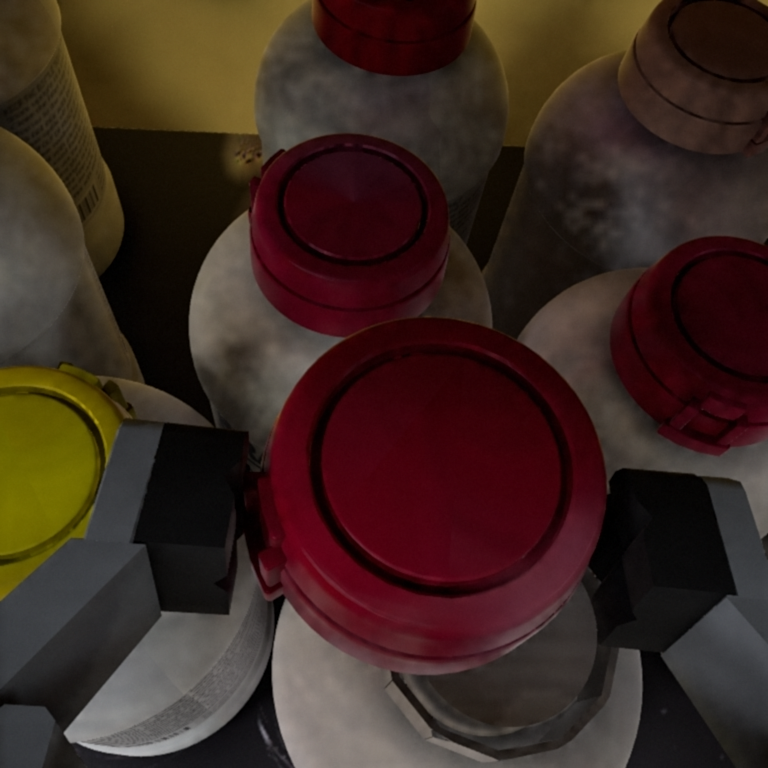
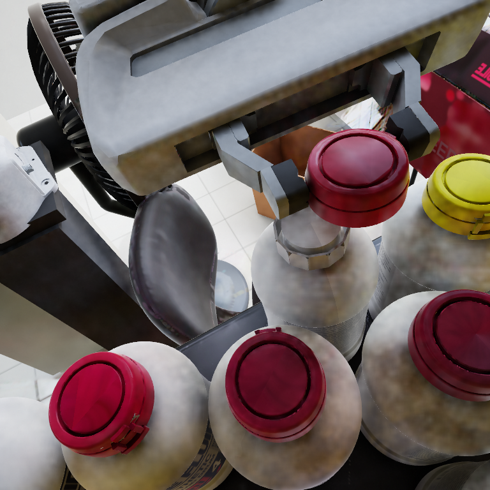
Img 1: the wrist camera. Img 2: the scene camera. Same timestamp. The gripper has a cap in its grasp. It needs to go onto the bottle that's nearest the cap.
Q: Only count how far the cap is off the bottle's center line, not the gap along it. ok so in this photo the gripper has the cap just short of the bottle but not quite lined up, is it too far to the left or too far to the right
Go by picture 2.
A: too far to the right
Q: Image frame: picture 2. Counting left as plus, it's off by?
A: -21 mm
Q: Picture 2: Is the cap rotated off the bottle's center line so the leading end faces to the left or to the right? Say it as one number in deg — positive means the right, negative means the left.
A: 1
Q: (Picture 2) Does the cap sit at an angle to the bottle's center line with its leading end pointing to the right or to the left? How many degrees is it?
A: 1° right
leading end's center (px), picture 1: (413, 508)
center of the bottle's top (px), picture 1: (504, 623)
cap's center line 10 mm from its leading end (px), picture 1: (423, 484)
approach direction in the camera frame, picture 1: [-0.09, 0.45, 0.89]
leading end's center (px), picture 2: (355, 187)
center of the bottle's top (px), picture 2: (310, 223)
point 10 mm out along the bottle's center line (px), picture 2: (310, 211)
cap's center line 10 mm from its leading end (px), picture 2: (357, 171)
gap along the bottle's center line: 26 mm
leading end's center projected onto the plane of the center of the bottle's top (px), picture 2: (352, 222)
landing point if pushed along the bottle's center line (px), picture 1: (393, 556)
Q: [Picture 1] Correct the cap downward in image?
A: Yes
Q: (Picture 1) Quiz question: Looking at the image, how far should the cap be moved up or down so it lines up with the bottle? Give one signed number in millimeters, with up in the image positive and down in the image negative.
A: -11 mm
